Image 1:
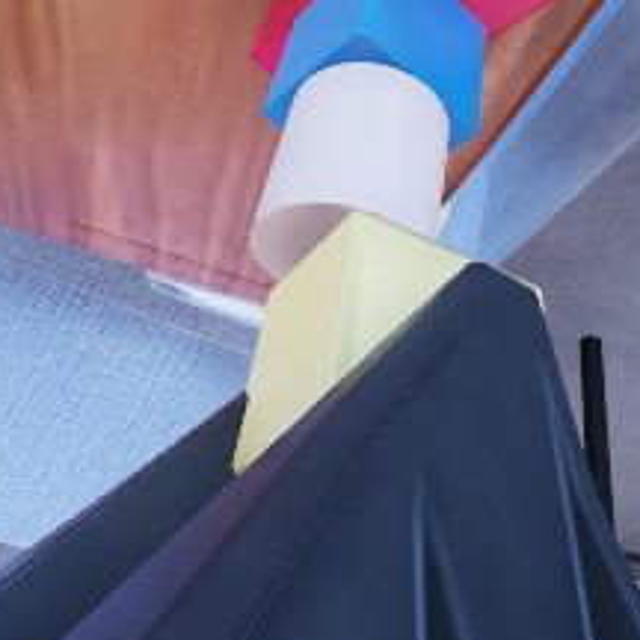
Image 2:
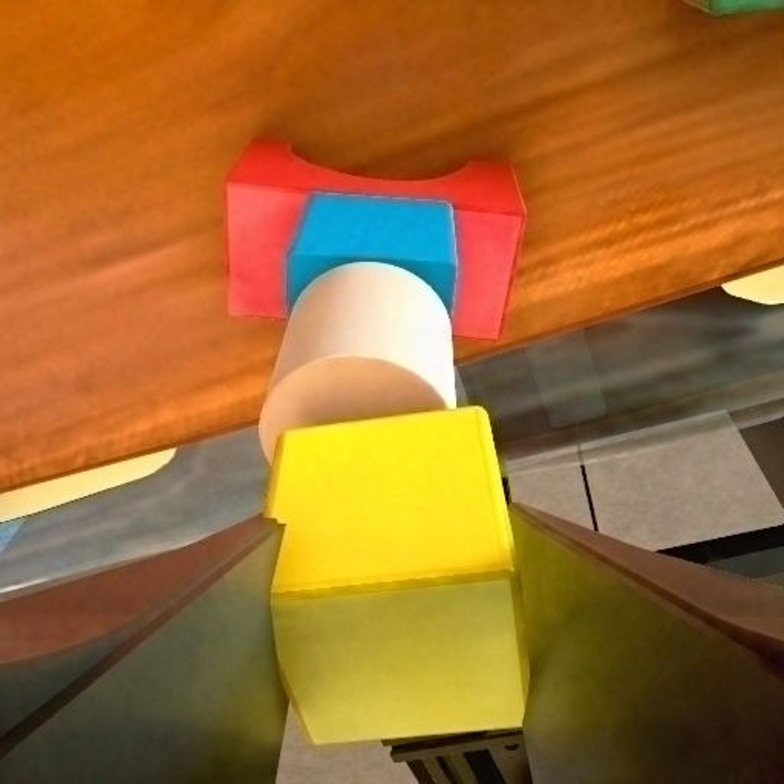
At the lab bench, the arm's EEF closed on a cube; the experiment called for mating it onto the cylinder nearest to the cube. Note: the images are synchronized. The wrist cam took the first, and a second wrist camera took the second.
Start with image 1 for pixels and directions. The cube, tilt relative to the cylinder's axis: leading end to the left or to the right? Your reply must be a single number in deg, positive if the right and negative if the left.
-3
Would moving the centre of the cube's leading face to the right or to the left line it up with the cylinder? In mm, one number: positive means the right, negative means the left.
-9.4
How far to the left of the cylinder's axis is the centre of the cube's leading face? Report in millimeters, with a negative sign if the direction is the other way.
-9.4
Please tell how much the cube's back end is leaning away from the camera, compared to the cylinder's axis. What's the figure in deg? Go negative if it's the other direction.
0
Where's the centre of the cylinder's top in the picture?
(339,260)
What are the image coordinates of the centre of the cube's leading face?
(398,289)
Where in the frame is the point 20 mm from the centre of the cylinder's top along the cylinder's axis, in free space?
(312,383)
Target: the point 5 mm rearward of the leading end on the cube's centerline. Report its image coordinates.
(395,319)
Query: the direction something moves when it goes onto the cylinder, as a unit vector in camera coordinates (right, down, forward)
[0.18, -0.78, 0.59]
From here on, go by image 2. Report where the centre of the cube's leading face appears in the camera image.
(397,496)
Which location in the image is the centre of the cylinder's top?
(358,440)
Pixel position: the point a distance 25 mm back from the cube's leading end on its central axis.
(398,646)
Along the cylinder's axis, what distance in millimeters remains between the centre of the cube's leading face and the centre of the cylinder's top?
3.4 mm
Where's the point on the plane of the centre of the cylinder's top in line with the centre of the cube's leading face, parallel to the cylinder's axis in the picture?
(397,480)
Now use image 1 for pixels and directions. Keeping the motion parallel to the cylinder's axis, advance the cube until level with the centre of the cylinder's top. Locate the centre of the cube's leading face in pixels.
(400,270)
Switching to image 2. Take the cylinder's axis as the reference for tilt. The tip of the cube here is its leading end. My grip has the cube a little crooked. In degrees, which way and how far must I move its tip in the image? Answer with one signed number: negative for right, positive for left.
-2°
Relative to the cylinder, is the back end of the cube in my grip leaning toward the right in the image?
Yes
